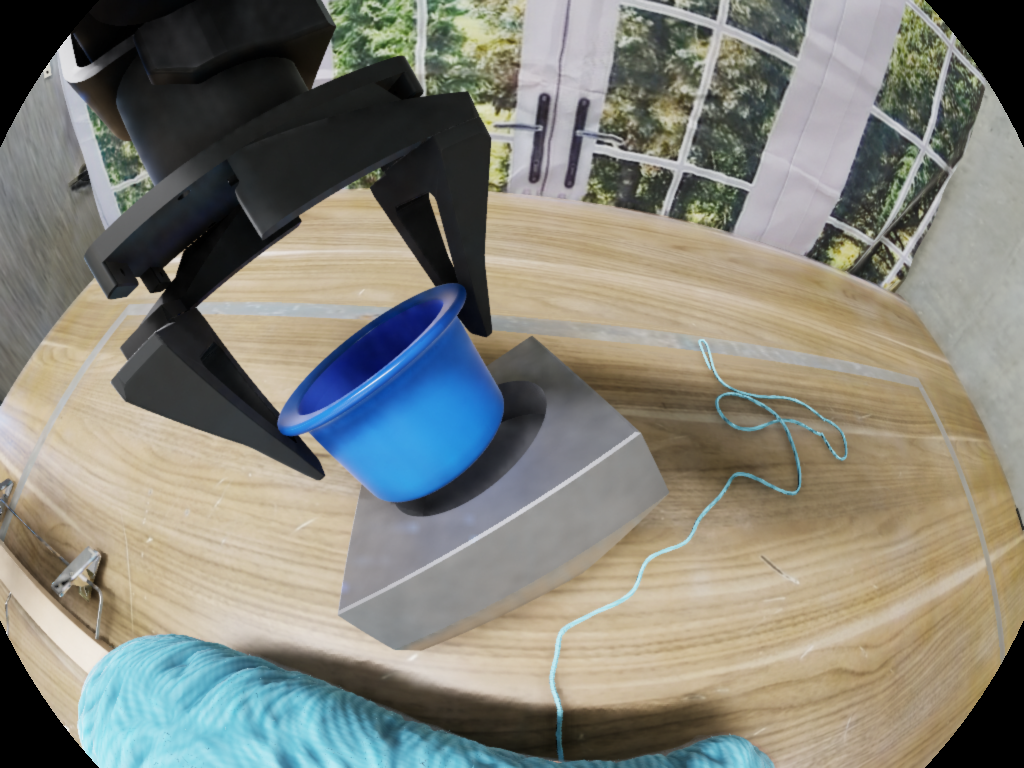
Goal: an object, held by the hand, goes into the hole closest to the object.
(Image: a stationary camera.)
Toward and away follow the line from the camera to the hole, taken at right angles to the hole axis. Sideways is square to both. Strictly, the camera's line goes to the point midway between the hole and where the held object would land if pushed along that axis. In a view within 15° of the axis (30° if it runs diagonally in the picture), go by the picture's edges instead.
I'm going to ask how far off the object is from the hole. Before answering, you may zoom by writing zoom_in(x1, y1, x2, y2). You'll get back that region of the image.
zoom_in(340, 240, 700, 600)
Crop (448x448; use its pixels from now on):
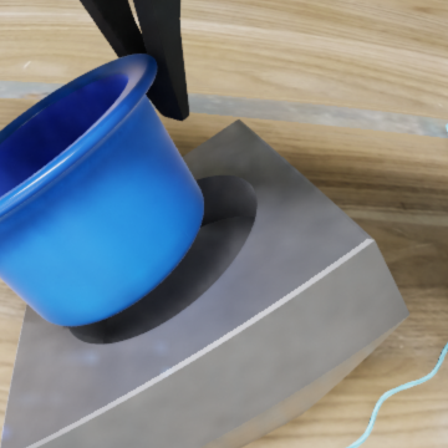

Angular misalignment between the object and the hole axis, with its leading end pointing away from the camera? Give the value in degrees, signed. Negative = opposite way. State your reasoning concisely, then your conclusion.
Leading end at [117, 248]
30 mm back along its center line: [61, 177]
If it were straight, that would be at [58, 177]
The difference has a component of 1.9 px toward the camera
At about 0.71 px/mm, that's 1.9 / 0.71 = 2.7 mm
Its tail end leans asin(2.7 / 30) = 5° that way, so its leading end points away from the camera
So: +5

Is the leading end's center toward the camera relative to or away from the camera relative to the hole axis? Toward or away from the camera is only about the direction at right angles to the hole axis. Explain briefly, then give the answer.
Leading end at [117, 248], hole at [154, 250]
Gap along the axis ≈ 3.4 mm
Pushed straight in, it lands at [123, 256]
Its miss has a component of 15.9 px away from the camera
Scale that way ≈ 1.35 px/mm
Offset = 15.9 / 1.35 = 11.8 mm
So: away

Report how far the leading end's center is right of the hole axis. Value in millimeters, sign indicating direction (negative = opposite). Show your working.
Leading end at [117, 248], hole at [154, 250]
Gap along the axis ≈ 3.4 mm
Pushed straight in, it lands at [123, 256]
Its miss has a component of 26.6 px left
Scale that way ≈ 3.2 px/mm
Offset = 26.6 / 3.2 = 8.3 mm
So: -8.3

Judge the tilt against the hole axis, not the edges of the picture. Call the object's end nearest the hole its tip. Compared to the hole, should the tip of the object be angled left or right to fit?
Right.

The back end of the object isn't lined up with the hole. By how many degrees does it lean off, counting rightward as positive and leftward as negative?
+2°
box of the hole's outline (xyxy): [66, 175, 257, 343]
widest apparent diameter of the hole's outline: 232 px
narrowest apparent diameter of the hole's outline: 106 px
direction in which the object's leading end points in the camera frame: [0.46, 0.75, 0.47]
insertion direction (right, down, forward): [0.52, 0.76, 0.40]
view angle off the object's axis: 62°
